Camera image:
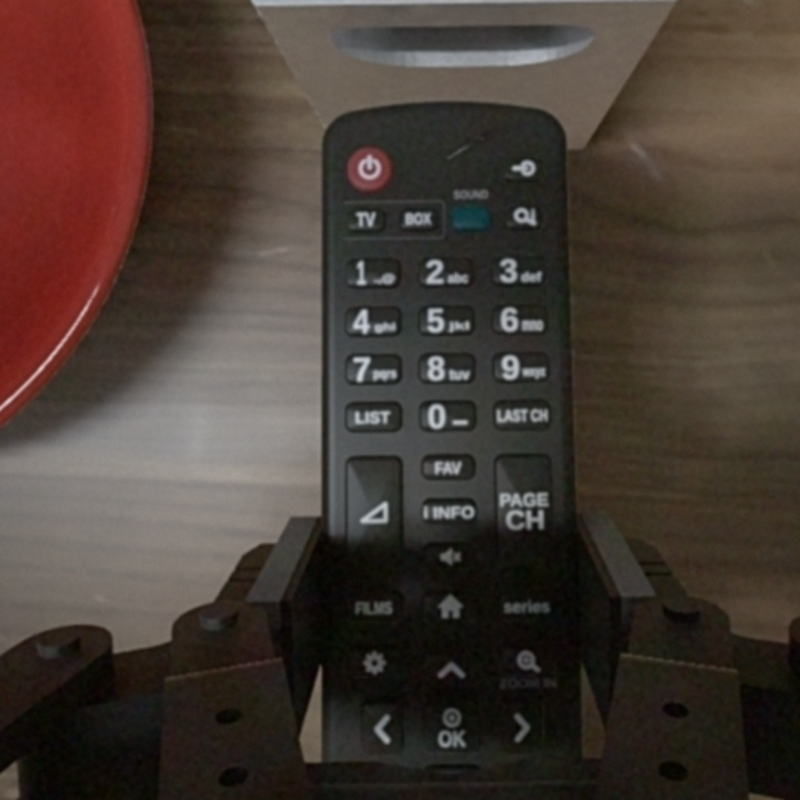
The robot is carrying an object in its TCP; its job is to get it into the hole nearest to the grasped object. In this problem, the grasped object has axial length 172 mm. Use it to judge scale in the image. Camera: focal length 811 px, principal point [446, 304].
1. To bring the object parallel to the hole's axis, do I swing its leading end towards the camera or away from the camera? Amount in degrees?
away, 1°
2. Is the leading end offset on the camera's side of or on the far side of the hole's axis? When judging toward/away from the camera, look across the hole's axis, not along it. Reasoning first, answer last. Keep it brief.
Leading end at [443, 107], hole at [462, 47]
Gap along the axis ≈ 9.2 mm
Pushed straight in, it lands at [443, 59]
Its miss has a component of 11.4 px away from the camera
Scale that way ≈ 1.99 px/mm
Offset = 11.4 / 1.99 = 5.7 mm
Answer: far side
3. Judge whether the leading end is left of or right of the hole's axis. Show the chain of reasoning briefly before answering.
Leading end at [443, 107], hole at [462, 47]
Gap along the axis ≈ 9.2 mm
Pushed straight in, it lands at [443, 59]
Its miss has a component of 19.2 px left
Scale that way ≈ 5.42 px/mm
Offset = 19.2 / 5.42 = 3.5 mm
Answer: left
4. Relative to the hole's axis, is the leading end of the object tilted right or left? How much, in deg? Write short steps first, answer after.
Leading end at [443, 107]
50 mm back along its center line: [447, 375]
If it were straight, that would be at [446, 375]
The difference has a component of 1.2 px right
At about 5.43 px/mm, that's 1.2 / 5.43 = 0.2 mm
Its back end leans asin(0.2 / 50) = 0° that way
Answer: 0°
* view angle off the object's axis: 74°
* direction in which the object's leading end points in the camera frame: [-0.01, -1.00, 0.05]
